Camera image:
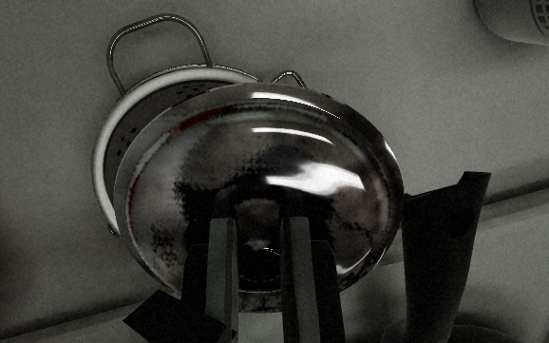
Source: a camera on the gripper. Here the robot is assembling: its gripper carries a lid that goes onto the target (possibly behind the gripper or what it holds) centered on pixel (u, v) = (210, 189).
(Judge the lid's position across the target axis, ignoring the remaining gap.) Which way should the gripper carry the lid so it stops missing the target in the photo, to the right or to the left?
It should carry it to the left.
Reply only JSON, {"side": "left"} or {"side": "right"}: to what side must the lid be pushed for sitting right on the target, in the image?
{"side": "left"}
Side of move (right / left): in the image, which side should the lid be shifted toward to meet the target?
Left
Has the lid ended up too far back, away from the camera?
No
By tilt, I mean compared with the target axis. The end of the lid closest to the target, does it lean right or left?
It leans right.
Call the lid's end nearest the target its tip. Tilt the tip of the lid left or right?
Left
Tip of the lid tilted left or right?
Right
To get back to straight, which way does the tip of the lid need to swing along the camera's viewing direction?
Away from the camera
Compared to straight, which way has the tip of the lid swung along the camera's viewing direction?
Toward the camera
